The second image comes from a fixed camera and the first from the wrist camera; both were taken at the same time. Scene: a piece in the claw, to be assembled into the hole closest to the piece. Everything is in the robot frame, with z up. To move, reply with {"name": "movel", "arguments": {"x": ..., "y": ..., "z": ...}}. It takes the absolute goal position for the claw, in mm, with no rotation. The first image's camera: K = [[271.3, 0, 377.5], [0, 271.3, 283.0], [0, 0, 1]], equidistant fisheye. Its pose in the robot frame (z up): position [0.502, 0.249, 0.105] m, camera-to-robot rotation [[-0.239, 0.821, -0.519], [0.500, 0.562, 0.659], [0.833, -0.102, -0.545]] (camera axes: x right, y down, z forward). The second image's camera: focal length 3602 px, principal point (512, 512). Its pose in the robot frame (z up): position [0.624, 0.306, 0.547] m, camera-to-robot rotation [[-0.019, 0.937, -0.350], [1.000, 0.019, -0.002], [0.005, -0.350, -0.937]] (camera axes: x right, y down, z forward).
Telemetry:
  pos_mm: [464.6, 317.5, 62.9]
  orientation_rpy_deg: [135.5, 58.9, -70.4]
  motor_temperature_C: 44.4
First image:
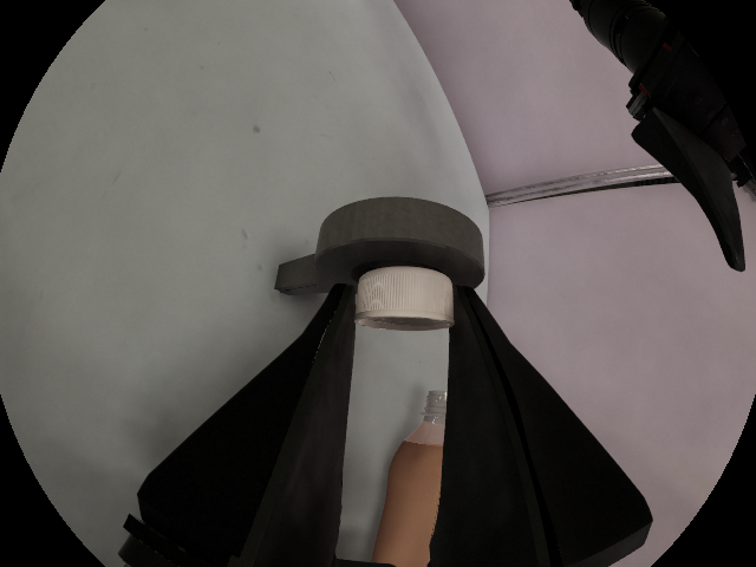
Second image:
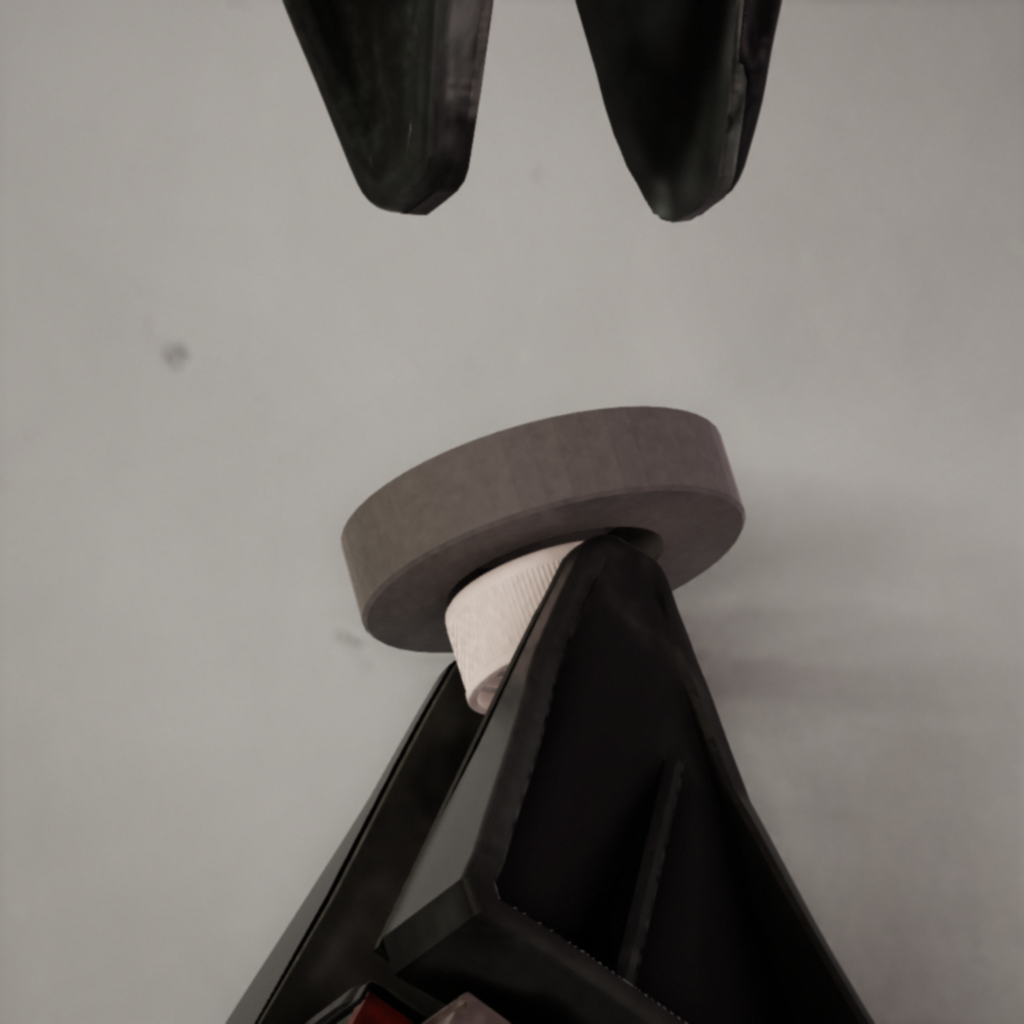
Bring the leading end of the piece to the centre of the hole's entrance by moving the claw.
{"name": "movel", "arguments": {"x": 462.0, "y": 319.7, "z": 58.7}}
